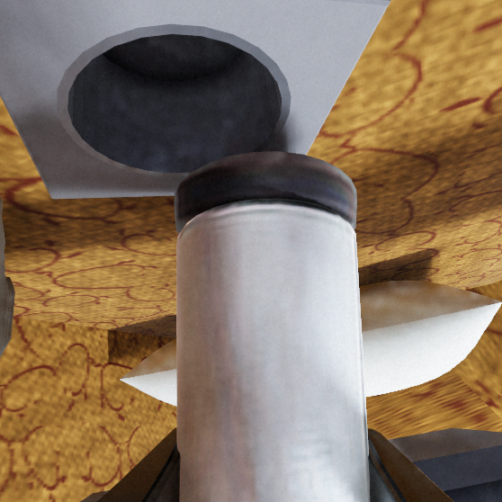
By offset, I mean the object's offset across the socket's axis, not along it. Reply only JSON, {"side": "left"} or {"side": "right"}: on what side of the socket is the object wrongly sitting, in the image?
{"side": "right"}
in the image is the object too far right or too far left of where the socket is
too far right
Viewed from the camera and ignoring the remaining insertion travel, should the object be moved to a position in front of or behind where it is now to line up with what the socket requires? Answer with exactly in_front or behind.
in_front
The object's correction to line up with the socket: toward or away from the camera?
Toward
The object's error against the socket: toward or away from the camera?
Away
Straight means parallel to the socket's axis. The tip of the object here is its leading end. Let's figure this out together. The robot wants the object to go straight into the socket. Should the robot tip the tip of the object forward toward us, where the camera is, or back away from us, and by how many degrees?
Forward toward us, 5 degrees.
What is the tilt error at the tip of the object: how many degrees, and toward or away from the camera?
5° away from the camera
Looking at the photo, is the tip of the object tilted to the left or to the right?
To the right.
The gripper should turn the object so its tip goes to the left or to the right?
So the tip goes to the left.
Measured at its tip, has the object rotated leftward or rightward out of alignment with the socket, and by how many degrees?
Rightward, 7°
